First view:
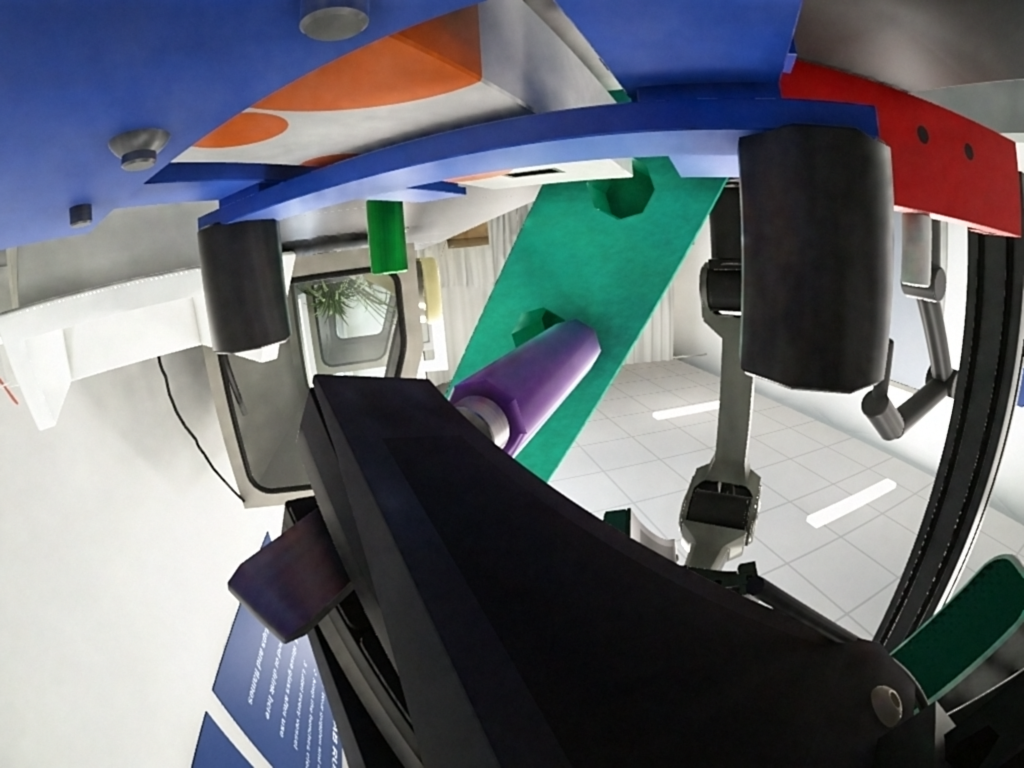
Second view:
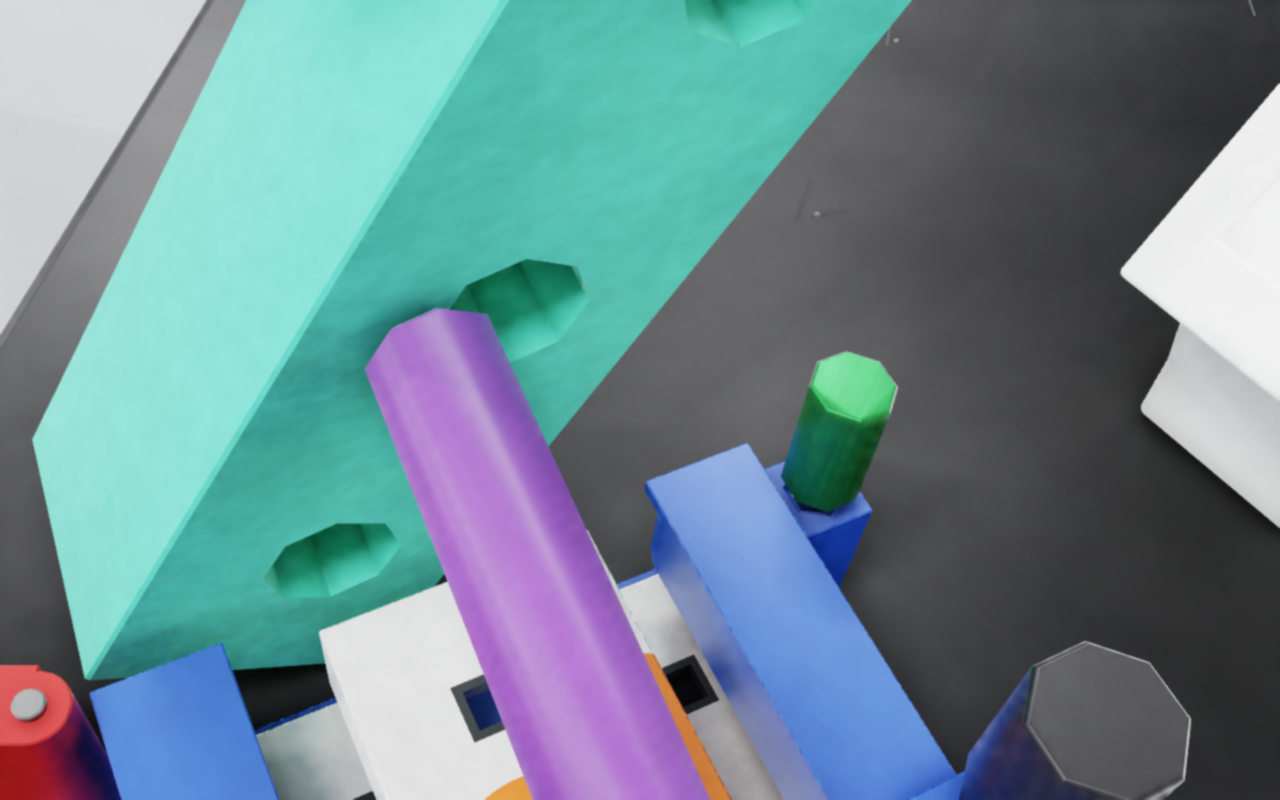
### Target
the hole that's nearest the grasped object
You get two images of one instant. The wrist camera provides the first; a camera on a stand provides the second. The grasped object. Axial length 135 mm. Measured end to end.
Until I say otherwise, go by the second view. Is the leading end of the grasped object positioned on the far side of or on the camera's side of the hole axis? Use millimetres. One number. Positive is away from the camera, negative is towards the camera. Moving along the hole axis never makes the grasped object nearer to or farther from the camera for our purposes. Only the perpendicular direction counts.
-4.7
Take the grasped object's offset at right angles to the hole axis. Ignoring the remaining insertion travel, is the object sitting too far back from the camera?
No.
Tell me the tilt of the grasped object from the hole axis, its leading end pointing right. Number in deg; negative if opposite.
0
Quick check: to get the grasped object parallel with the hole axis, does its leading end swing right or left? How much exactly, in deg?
0°
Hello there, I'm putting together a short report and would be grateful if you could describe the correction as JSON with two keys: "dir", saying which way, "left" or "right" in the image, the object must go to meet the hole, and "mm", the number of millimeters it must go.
{"dir": "right", "mm": 12.5}
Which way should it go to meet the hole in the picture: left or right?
Right
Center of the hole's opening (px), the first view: (540, 338)
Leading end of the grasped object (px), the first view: (574, 345)
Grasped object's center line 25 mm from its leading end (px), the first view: (553, 363)
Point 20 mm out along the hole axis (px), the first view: (521, 350)
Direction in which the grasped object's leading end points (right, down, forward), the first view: [0.38, -0.29, 0.88]
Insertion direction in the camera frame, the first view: [0.37, -0.29, 0.88]
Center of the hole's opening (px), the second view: (514, 314)
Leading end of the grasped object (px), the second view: (430, 347)
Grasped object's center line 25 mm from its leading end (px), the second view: (492, 493)
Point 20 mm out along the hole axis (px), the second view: (565, 424)
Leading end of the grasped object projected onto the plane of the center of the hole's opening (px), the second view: (424, 332)
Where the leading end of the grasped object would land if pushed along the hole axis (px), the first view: (576, 343)
